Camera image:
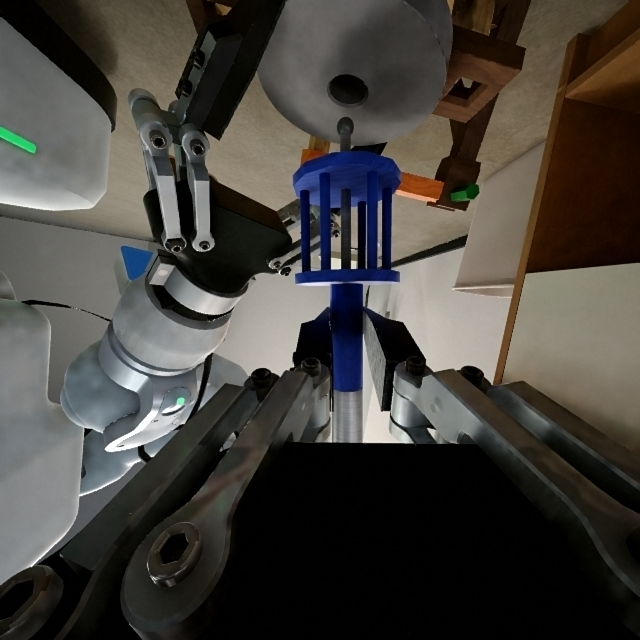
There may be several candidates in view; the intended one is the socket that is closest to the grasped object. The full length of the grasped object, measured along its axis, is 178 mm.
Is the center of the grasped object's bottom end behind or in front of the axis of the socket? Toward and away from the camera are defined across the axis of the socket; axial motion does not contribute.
Behind
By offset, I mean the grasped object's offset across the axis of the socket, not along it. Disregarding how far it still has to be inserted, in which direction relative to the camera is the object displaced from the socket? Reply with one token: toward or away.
away
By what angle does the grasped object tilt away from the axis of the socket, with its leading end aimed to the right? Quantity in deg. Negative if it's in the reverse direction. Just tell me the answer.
-10
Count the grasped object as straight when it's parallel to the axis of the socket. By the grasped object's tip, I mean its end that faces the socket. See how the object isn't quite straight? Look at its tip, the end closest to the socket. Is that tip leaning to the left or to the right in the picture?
Left
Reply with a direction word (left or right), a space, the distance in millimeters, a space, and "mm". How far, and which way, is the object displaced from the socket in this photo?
right 0.8 mm
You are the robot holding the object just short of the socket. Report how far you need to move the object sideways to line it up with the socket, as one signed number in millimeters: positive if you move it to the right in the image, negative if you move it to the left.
-0.8 mm
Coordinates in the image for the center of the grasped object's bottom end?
[345, 118]
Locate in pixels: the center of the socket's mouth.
[347, 92]
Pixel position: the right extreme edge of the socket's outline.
[366, 95]
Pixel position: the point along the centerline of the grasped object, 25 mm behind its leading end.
[345, 175]
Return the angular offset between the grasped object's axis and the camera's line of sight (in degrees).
58
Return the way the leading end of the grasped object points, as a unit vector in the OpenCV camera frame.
[-0.02, -1.00, -0.10]
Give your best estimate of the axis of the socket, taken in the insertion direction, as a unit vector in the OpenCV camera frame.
[0.16, -0.98, -0.09]
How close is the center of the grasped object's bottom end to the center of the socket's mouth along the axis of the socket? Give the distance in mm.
8.2 mm
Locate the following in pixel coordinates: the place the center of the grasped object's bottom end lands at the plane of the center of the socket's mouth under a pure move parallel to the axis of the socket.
[348, 99]
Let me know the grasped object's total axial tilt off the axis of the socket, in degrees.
10
